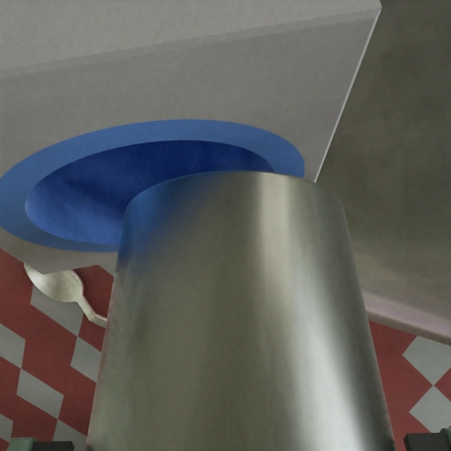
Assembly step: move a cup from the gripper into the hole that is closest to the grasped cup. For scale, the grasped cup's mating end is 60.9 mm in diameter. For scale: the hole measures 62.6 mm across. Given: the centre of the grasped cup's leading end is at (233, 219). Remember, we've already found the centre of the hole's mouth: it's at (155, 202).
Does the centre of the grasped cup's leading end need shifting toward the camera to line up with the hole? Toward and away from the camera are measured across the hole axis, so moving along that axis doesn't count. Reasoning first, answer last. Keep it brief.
Leading end at (233, 219), hole at (155, 202)
Gap along the axis ≈ 8.6 mm
Pushed straight in, it lands at (227, 188)
Its miss has a component of 1.5 px toward the camera
Scale that way ≈ 1.51 px/mm
Offset = 1.5 / 1.51 = 1.0 mm
So: No
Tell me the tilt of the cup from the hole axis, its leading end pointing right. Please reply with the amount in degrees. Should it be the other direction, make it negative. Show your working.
Leading end at (233, 219)
50 mm back along its center line: (239, 434)
If it were straight, that would be at (276, 430)
The difference has a component of 38.0 px left
At about 4.59 px/mm, that's 38.0 / 4.59 = 8.3 mm
Its back end leans asin(8.3 / 50) = 10° that way, so its leading end points right
So: 10
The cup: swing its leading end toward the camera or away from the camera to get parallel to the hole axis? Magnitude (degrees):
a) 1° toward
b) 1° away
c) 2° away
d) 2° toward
d
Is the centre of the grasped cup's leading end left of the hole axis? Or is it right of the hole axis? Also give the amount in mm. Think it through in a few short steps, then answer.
Leading end at (233, 219), hole at (155, 202)
Gap along the axis ≈ 8.6 mm
Pushed straight in, it lands at (227, 188)
Its miss has a component of 73.1 px right
Scale that way ≈ 3.89 px/mm
Offset = 73.1 / 3.89 = 18.8 mm
So: Right, 18.8 mm
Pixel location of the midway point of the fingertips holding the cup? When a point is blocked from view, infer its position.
(237, 416)
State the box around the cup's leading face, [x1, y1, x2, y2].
[124, 168, 343, 253]
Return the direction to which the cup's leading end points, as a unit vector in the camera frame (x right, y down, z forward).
[-0.02, -0.93, 0.37]
